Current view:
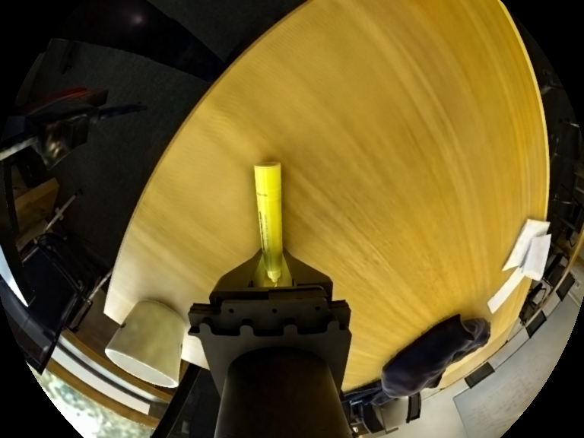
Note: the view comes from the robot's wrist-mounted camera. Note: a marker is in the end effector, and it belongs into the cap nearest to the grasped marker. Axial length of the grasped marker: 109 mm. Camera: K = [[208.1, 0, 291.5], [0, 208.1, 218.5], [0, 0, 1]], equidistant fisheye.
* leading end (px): [274, 281]
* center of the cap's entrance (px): [268, 282]
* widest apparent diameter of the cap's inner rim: 13 px
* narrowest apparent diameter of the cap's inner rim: 9 px
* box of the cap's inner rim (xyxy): [261, 278, 274, 287]
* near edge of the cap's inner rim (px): [268, 287]
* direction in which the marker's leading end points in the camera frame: [0.01, 0.89, 0.45]
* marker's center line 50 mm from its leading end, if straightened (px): [271, 237]
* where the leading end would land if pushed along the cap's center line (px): [274, 282]
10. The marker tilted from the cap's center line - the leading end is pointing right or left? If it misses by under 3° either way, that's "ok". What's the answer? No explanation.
ok
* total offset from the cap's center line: 0.006 m
